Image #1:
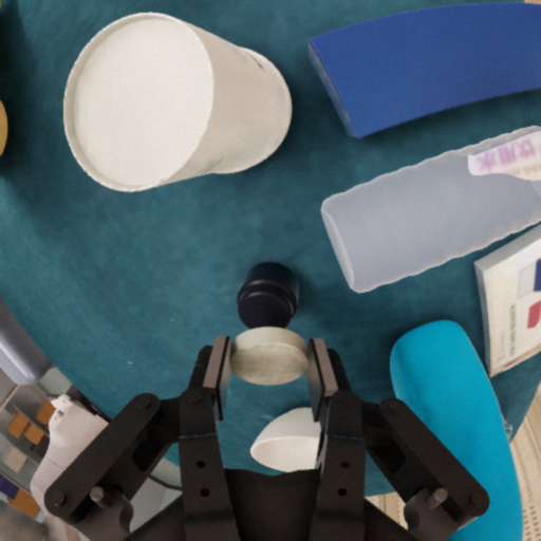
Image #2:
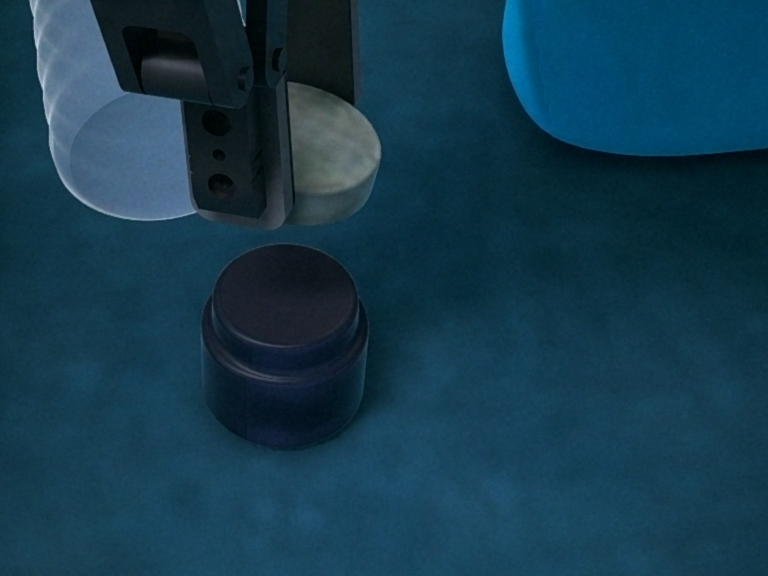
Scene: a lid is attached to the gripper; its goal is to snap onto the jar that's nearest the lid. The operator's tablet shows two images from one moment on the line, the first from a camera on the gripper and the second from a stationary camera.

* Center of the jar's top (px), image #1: (263, 315)
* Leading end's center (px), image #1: (268, 350)
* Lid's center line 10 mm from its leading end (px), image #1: (268, 366)
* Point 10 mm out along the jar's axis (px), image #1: (261, 325)
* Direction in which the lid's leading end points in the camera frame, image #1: [-0.01, -0.61, 0.79]
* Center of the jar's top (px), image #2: (285, 293)
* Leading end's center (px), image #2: (286, 169)
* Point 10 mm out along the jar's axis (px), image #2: (286, 264)
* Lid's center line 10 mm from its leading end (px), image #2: (294, 135)
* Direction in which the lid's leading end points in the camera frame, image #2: [-0.22, 0.73, 0.65]
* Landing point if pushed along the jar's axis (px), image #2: (283, 266)
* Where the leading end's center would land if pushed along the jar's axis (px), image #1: (276, 312)
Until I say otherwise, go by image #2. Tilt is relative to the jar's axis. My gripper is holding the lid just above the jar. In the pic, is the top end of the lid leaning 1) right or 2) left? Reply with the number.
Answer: 1
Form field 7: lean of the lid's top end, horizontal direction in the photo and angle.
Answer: Right, 10°
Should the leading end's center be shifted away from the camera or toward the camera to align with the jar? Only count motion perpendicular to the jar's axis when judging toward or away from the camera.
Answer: Toward
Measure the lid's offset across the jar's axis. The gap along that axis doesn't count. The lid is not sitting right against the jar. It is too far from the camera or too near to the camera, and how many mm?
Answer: Too far from the camera, by 8.5 mm.
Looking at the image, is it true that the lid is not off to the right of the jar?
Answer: Yes
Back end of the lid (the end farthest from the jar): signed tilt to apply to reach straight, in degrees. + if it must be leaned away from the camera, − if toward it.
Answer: -6°
